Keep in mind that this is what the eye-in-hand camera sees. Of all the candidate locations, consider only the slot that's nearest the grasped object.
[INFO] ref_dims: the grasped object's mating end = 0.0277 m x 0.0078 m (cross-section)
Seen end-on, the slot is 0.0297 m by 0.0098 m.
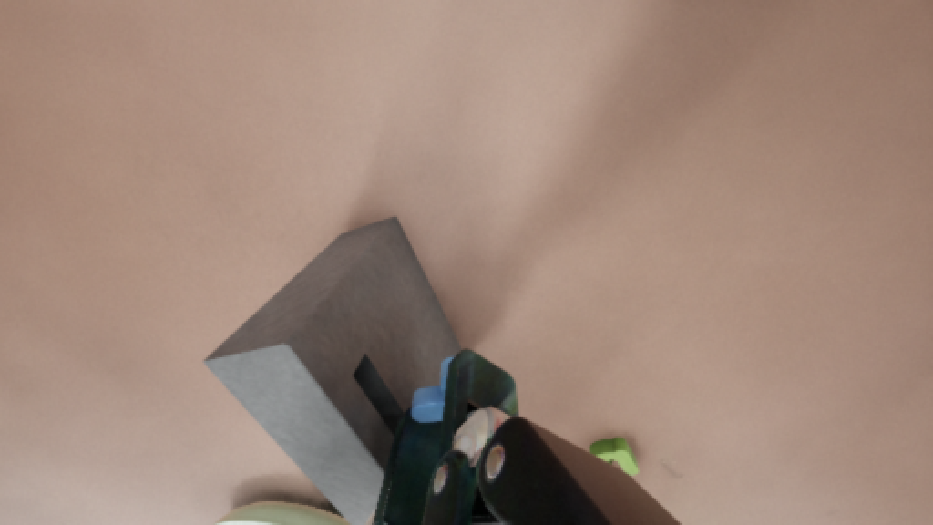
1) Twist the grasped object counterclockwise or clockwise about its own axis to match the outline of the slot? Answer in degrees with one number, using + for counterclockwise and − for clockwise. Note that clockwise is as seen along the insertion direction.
1
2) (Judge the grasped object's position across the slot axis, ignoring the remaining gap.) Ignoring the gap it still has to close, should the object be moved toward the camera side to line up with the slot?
Yes
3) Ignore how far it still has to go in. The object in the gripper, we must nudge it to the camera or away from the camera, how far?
To the camera, 5.0 mm.
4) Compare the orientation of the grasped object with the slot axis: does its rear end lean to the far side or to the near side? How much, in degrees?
16° to the far side
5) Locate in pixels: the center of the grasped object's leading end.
(412, 406)
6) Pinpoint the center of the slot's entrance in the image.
(380, 395)
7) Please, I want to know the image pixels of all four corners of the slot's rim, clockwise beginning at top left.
(365, 353), (404, 413), (395, 437), (352, 375)
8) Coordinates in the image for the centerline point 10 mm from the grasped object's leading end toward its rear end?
(441, 402)
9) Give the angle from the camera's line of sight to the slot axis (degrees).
55
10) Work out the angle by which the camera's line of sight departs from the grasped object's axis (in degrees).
76
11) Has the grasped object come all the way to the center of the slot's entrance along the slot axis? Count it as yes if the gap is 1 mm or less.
no
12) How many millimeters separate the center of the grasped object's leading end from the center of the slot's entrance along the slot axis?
9.0 mm
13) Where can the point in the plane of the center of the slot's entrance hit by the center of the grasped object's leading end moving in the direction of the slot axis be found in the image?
(389, 409)
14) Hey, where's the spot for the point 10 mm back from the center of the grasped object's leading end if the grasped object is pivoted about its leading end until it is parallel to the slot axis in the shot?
(439, 403)
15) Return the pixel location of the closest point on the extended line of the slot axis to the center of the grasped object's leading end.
(403, 392)
